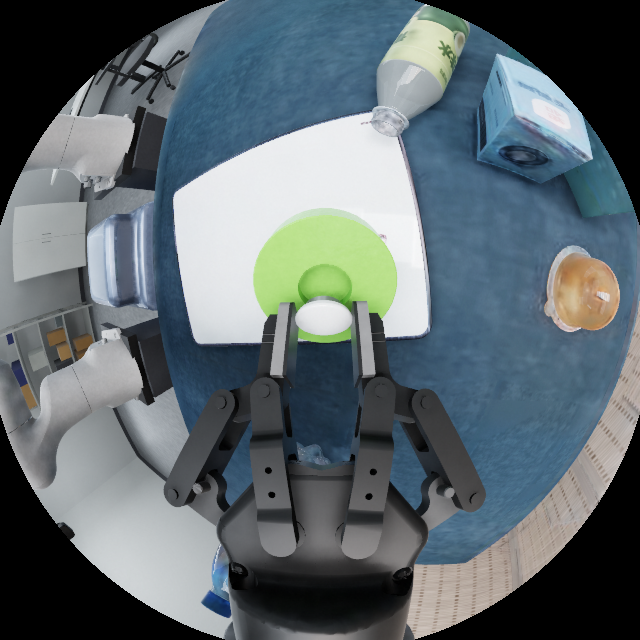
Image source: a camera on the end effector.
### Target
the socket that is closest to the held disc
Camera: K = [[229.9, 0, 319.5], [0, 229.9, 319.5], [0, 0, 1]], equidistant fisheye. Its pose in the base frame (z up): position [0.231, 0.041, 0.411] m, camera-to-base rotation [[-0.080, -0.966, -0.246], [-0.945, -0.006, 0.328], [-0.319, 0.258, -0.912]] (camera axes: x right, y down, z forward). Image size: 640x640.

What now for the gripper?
Swing the held disc's rear end 21 deg toward the camera, pivoting on its leading end. Then guide it straight in.
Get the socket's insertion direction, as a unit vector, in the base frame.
[0.39, 0.24, -0.89]
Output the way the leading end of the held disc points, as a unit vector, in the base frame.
[0.70, 0.16, -0.70]
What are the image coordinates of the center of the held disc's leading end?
(323, 307)
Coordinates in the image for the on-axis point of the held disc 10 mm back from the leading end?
(323, 323)
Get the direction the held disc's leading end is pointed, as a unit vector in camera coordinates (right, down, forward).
[0.01, -0.85, 0.52]
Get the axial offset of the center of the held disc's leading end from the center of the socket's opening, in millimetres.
19.5 mm
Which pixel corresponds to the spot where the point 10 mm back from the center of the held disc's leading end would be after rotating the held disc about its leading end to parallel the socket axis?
(323, 318)
